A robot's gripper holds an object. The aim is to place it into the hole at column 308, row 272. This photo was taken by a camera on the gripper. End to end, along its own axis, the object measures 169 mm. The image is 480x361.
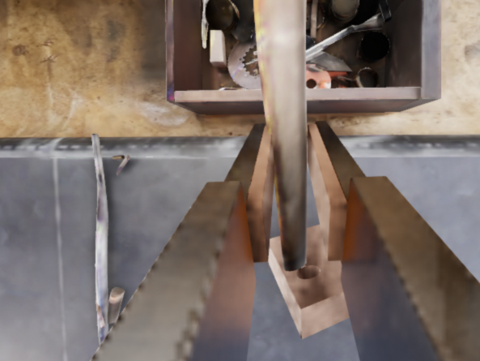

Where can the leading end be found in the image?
(295, 267)
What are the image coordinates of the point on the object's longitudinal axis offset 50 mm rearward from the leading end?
(291, 166)
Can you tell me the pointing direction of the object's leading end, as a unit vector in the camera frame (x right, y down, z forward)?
[0.05, 0.92, 0.39]
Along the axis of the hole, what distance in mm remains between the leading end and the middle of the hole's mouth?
18.8 mm
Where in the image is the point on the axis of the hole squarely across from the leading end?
(307, 243)
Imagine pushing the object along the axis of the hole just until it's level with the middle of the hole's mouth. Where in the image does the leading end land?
(296, 298)
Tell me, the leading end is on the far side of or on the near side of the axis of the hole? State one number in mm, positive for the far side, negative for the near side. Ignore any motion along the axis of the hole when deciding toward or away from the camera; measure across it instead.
-15.7
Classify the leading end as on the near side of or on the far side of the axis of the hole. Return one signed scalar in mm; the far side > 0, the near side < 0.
-15.7
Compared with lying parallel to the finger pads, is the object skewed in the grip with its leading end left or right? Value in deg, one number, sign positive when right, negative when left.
0
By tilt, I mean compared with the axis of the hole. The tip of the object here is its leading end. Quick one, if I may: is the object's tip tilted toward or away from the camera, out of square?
Away
